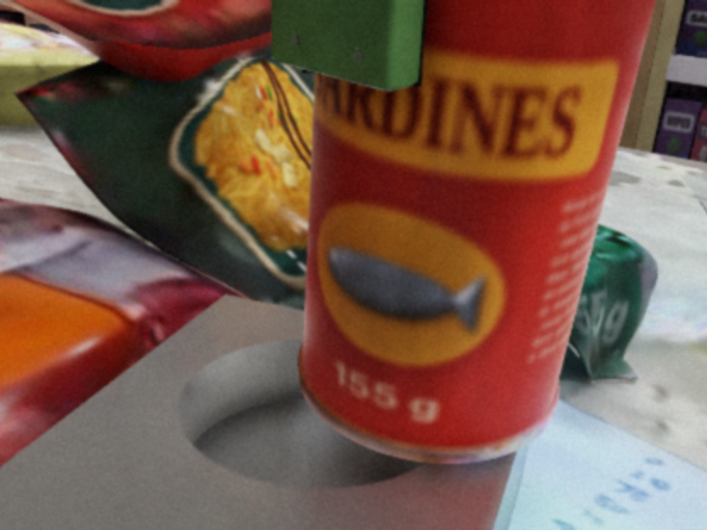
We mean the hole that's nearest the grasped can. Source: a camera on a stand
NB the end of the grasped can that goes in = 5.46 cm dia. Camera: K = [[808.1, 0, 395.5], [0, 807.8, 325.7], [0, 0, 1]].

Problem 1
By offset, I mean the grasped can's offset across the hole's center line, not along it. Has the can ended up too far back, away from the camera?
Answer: Yes
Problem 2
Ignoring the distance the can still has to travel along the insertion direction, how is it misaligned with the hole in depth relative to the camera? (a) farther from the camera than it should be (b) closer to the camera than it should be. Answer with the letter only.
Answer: a
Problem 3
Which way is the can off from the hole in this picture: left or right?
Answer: right
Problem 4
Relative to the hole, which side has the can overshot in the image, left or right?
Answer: Right
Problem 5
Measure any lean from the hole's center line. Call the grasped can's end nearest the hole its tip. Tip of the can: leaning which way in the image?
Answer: Left
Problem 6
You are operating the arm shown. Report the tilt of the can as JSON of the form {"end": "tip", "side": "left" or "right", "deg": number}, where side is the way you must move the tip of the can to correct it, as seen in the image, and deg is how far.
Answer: {"end": "tip", "side": "right", "deg": 1.5}
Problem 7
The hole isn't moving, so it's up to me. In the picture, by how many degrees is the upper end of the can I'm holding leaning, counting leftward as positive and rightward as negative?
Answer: -1.5°
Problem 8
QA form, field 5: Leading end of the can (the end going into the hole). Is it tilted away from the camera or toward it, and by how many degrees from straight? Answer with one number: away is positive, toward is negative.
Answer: 7.1°
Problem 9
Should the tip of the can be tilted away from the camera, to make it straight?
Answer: No
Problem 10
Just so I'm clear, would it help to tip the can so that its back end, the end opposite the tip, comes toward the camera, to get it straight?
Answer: No
